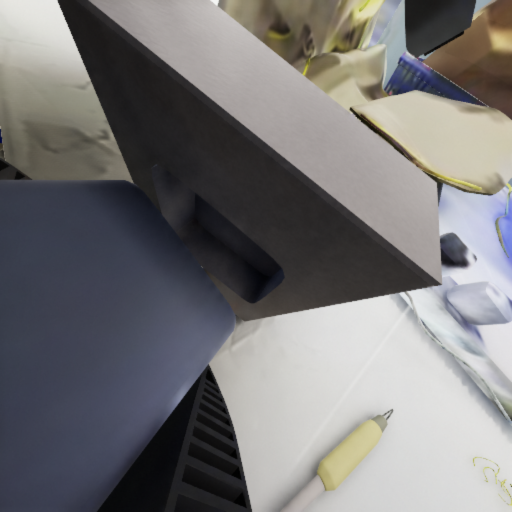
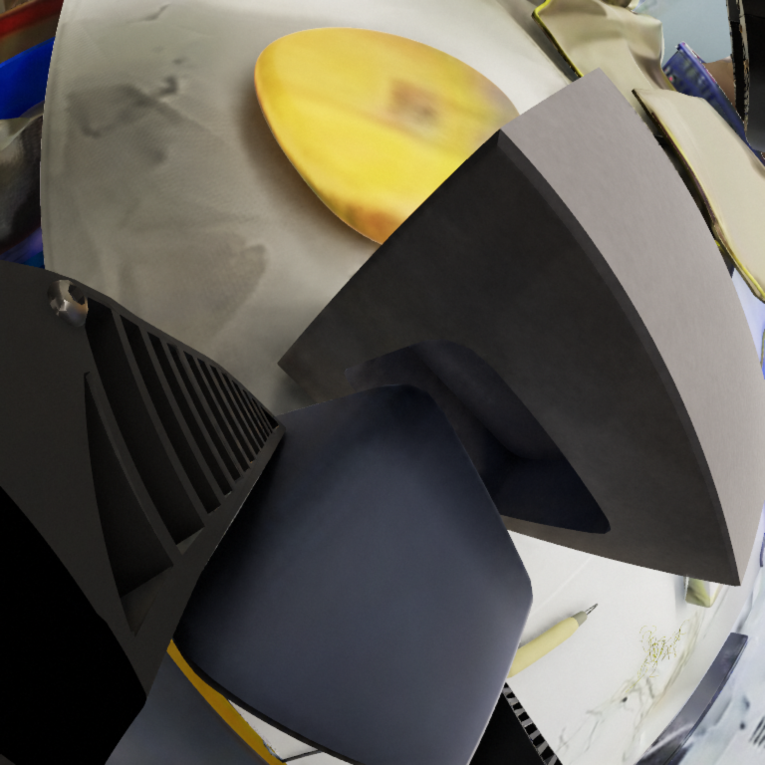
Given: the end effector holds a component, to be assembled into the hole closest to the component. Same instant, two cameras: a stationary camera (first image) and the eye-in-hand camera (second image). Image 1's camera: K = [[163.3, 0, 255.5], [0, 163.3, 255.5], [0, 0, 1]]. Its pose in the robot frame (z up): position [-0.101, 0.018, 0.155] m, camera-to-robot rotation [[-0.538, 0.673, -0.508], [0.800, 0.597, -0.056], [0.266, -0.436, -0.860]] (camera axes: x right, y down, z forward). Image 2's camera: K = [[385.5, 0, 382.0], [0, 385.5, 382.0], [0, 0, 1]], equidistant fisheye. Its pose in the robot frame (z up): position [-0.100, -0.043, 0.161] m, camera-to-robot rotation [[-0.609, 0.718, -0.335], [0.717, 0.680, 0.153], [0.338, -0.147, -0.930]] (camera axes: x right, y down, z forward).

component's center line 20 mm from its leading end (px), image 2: (346, 584)
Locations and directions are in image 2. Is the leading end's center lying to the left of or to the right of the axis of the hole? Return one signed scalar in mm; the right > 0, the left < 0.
-6
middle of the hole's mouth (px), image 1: (213, 253)
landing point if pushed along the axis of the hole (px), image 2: (452, 439)
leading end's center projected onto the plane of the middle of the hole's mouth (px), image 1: (204, 248)
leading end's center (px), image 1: (168, 282)
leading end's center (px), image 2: (396, 513)
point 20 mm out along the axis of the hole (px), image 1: (181, 285)
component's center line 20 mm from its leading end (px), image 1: (112, 313)
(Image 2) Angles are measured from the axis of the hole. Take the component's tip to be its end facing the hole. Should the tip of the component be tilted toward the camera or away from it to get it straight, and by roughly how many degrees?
Toward the camera, 23.3°
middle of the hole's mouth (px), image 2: (472, 453)
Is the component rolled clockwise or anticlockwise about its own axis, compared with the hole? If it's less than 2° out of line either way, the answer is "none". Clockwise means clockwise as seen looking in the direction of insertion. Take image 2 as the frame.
clockwise
